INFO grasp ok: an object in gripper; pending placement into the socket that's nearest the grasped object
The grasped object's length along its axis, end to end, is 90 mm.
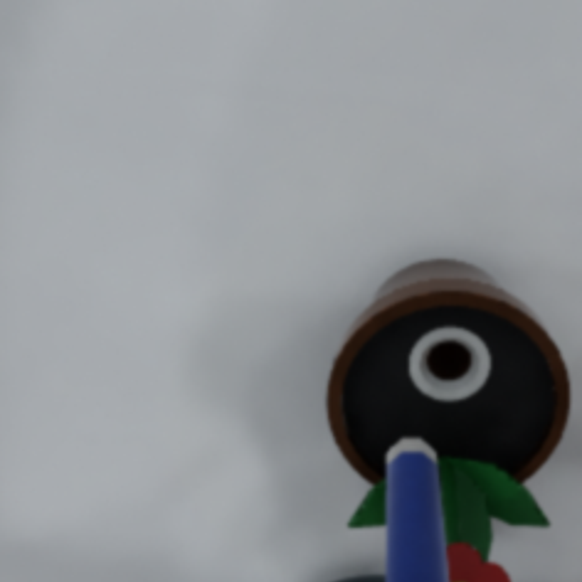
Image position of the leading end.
(411, 455)

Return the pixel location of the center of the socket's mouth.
(449, 364)

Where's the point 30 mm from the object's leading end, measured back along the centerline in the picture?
(415, 544)

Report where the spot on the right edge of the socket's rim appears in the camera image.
(477, 363)

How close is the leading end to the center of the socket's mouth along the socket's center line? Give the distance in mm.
54 mm

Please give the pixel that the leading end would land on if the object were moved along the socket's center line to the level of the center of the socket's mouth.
(409, 350)

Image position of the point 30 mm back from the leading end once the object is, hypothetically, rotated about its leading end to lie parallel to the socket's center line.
(412, 547)

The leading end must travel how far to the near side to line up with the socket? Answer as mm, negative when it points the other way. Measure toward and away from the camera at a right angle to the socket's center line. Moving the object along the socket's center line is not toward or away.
-5

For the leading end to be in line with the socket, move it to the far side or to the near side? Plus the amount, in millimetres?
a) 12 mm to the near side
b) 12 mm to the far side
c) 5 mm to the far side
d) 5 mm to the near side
c
